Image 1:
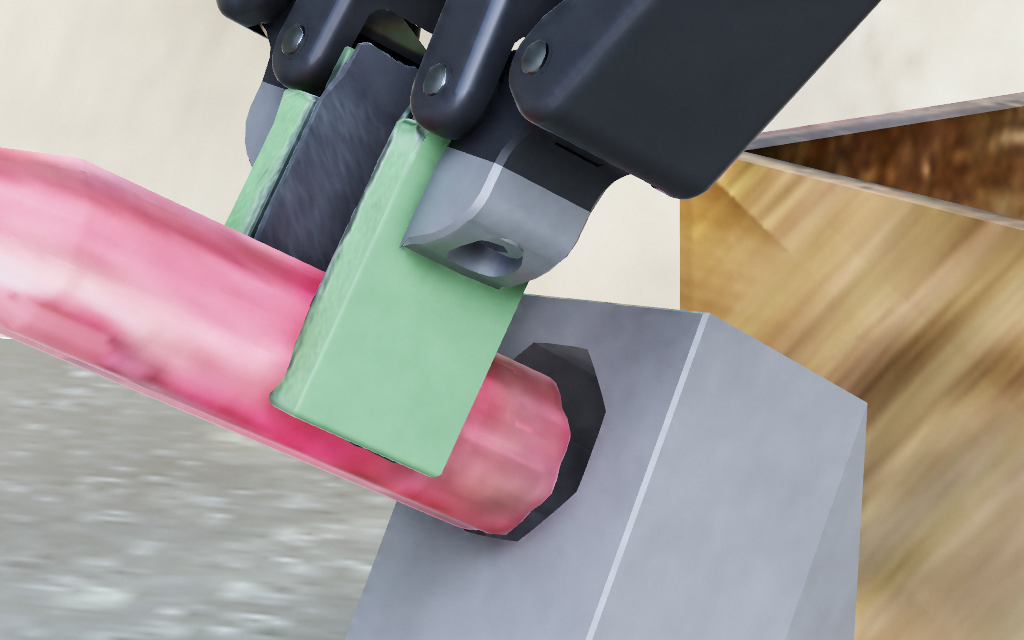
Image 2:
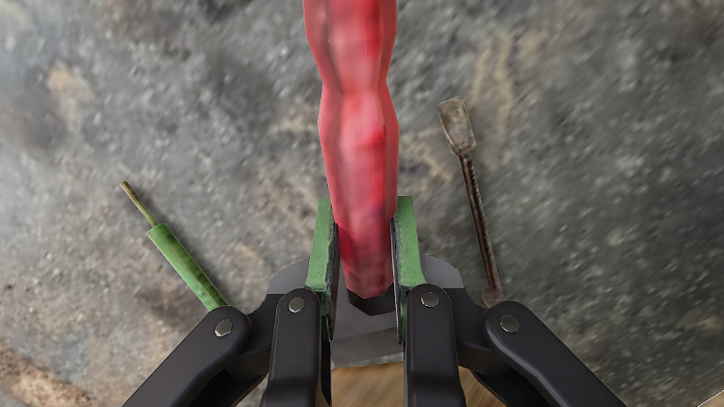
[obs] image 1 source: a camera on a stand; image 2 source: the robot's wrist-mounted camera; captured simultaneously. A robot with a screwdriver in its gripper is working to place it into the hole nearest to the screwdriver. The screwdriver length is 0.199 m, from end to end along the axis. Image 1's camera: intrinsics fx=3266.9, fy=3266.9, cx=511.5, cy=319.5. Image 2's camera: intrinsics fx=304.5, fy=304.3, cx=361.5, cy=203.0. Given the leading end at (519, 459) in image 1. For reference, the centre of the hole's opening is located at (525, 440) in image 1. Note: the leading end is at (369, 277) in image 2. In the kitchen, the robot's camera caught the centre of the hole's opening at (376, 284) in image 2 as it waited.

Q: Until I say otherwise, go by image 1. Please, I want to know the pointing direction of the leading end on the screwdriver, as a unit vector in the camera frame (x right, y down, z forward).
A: [0.73, 0.35, 0.59]
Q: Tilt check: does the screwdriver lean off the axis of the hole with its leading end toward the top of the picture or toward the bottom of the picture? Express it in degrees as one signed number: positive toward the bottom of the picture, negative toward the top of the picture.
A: -2
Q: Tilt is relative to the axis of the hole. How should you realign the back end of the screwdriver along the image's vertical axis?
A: Tilt it up
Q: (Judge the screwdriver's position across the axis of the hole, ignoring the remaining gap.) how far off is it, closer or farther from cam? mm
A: closer, 3 mm
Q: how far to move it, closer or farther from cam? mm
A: farther, 3 mm
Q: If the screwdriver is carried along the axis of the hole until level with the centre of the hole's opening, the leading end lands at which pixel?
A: (529, 464)
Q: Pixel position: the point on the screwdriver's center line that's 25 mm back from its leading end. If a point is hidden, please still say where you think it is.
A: (380, 397)
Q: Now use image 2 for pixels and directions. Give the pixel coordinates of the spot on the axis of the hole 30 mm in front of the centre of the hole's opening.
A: (373, 247)
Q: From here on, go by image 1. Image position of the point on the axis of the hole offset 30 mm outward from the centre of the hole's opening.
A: (364, 357)
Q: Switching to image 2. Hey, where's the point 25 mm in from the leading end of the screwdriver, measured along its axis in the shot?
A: (366, 244)
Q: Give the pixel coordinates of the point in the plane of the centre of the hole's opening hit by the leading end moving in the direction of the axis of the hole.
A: (369, 279)
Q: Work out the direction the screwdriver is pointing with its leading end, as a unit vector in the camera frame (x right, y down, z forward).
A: [0.07, 0.72, 0.69]
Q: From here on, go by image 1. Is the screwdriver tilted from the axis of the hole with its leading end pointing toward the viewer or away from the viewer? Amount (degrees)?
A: 1 degree toward
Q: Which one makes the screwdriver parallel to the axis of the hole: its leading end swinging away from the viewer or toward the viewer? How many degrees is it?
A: 1 degree away
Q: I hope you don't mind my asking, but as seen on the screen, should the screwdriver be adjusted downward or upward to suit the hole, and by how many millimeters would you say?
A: Upward, 3 mm
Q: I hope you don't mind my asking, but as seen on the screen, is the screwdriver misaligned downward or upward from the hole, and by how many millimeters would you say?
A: Downward, 3 mm
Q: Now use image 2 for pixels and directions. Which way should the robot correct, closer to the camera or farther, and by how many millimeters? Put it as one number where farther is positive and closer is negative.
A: -3 mm
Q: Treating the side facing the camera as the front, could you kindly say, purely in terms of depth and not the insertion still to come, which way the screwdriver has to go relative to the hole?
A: Toward the front
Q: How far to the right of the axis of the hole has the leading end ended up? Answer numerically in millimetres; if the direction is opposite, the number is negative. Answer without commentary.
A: -3
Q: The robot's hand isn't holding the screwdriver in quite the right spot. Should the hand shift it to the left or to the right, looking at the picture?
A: It should shift it to the right.
